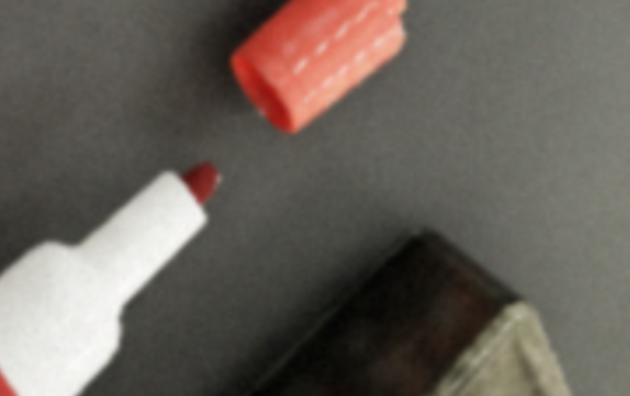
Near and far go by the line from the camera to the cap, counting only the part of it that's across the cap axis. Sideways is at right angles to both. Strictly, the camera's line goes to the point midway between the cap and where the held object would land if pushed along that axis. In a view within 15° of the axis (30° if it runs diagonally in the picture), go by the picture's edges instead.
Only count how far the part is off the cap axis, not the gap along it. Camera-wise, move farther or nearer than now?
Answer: Farther

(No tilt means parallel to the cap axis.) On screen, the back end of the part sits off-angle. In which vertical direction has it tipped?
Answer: Down

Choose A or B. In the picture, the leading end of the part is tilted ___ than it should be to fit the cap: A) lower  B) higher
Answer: B

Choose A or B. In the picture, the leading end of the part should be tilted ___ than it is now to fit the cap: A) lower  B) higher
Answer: A

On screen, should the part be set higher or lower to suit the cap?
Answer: higher
